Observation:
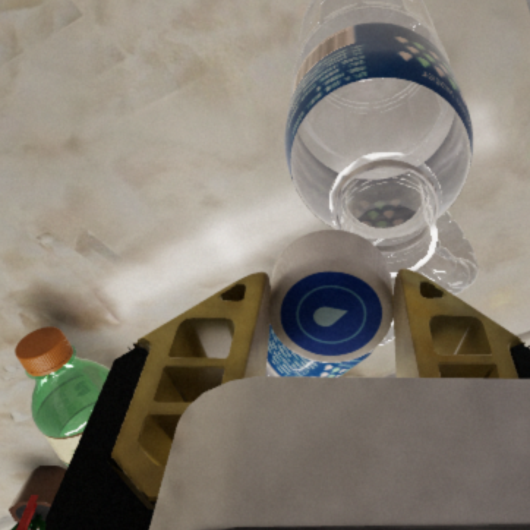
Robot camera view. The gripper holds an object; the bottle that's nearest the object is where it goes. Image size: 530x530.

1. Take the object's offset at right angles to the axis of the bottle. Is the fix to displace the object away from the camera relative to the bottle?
No

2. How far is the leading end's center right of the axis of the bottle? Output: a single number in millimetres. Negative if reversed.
-16

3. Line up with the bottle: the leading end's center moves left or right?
right

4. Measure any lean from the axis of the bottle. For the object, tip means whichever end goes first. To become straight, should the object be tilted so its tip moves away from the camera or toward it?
It should be tilted so its tip moves toward the camera.

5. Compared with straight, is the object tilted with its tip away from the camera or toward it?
It's tilted with its tip away from the camera.

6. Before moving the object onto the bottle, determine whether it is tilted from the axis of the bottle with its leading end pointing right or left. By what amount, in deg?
1° left
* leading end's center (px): (331, 282)
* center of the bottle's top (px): (389, 240)
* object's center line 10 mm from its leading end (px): (331, 303)
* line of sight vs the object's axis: 31°
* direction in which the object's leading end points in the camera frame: [-0.05, -0.52, 0.86]
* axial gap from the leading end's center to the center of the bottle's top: 12 mm
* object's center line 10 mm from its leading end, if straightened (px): (331, 308)
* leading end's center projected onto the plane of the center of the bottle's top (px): (332, 255)
